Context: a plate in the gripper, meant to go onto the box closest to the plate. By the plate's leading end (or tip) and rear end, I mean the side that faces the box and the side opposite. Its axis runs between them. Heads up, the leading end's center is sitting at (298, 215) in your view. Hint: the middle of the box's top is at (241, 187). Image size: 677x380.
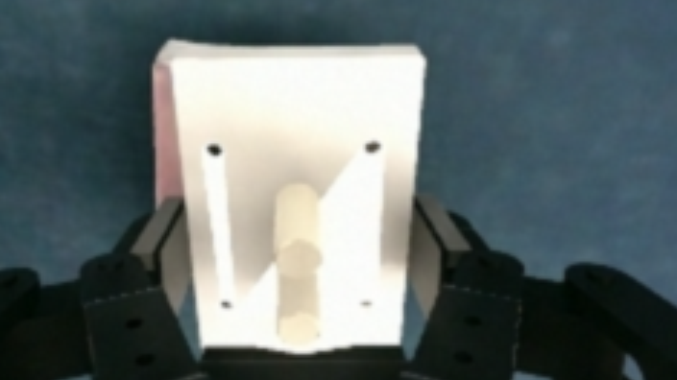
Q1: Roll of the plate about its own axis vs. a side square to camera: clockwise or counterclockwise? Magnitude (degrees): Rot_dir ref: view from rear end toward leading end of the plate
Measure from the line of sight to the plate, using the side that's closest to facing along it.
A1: 0 degrees
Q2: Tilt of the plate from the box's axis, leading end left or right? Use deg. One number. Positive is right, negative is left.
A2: 0
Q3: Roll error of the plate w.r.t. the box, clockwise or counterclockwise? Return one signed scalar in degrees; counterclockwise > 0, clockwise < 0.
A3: +6
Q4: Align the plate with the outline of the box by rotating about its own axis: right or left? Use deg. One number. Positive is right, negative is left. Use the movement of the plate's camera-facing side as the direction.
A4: +6
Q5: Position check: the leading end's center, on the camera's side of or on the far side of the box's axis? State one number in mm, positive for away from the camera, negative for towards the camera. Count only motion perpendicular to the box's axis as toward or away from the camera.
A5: +0.8
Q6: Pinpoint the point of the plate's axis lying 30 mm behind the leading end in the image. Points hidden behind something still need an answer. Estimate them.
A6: (300, 285)
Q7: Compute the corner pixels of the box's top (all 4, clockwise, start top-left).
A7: (151, 63), (343, 79), (315, 289), (156, 277)
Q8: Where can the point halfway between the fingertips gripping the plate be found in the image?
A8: (299, 231)
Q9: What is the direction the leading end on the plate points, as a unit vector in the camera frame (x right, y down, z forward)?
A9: [0.00, -0.41, 0.91]
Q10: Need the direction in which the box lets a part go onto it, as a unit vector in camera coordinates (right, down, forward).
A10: [0.01, -0.42, 0.91]
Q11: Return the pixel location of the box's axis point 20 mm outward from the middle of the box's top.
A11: (234, 225)
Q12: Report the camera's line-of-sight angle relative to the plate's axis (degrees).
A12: 33 degrees
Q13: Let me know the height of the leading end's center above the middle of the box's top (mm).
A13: 11.1 mm
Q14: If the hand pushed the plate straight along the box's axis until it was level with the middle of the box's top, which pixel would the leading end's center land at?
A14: (298, 194)
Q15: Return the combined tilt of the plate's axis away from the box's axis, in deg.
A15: 1 degree
